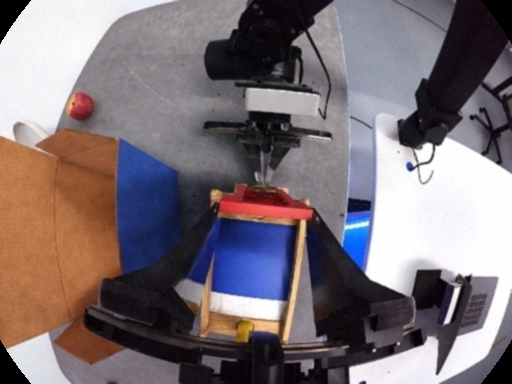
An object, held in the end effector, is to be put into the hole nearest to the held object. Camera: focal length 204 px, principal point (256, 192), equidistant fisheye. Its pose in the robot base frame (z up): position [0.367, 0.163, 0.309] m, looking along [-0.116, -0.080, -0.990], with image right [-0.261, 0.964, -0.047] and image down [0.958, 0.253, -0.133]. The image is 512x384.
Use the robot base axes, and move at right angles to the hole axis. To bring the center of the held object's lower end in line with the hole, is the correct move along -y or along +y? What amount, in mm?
+y, 1 mm
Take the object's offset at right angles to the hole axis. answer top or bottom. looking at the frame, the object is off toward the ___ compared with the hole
top
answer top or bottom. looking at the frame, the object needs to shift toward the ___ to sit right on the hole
bottom
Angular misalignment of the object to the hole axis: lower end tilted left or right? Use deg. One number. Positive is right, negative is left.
-4
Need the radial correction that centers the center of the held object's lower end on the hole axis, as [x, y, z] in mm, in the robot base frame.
[1.6, 0.8, 0.0]
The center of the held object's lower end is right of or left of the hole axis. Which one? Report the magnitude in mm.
0 mm
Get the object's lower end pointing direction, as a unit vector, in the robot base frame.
[-0.25, -0.13, -0.96]
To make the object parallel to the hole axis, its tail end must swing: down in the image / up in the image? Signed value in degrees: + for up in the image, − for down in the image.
16
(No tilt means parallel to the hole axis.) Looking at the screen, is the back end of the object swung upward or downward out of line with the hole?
downward
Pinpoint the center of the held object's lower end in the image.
(260, 189)
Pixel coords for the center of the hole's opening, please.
(260, 191)
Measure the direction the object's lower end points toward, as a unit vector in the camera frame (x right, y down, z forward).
[-0.02, -0.14, 0.99]
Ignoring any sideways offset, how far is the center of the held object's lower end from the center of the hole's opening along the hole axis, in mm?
Hard to tell from nearly end-on: about 0 to 20 mm. A side view would help.
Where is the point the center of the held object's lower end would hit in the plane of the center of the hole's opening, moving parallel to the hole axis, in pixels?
(260, 190)
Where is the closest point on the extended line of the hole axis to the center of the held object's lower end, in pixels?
(260, 190)
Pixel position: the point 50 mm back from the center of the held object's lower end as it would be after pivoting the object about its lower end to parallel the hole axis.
(258, 180)
